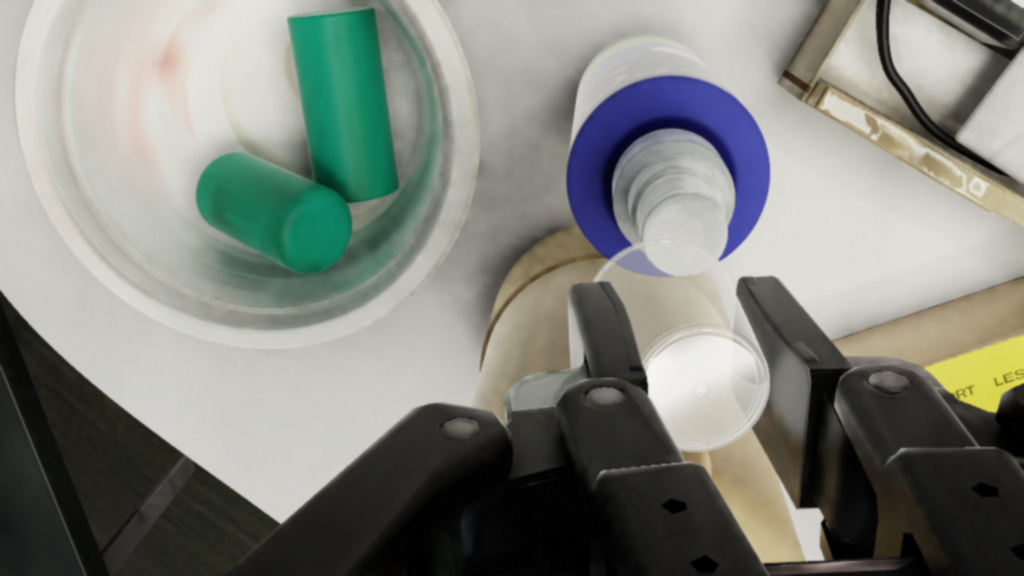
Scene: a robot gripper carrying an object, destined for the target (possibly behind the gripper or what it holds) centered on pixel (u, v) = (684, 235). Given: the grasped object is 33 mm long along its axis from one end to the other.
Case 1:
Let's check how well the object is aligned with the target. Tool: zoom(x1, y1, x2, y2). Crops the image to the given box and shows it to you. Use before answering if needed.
zoom(530, 100, 850, 420)
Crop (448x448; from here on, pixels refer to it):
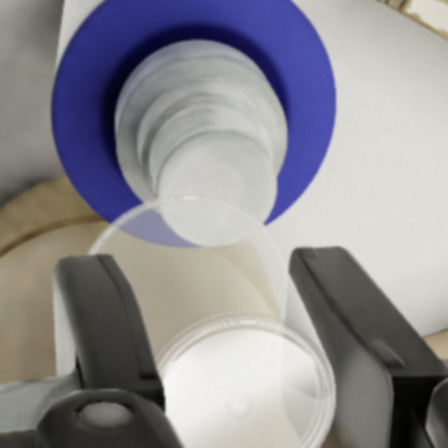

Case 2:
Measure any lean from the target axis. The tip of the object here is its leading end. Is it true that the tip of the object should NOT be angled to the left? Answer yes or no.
yes

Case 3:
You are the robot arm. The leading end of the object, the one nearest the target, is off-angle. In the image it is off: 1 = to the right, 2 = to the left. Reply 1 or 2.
2

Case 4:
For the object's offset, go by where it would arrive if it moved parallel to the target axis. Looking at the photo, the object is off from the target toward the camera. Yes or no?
No

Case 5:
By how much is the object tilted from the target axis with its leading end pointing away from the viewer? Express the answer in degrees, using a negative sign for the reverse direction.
-3

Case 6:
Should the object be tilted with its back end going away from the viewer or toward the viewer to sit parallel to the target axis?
Toward
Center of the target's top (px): [216, 190]
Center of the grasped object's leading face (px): [182, 296]
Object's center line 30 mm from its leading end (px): [233, 394]
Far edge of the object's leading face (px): [204, 391]
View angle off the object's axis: 23°
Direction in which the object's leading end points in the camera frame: [-0.05, -0.33, 0.94]
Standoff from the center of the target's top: 27 mm
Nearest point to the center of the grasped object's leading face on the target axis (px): [233, 247]
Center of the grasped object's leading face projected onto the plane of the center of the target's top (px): [171, 233]
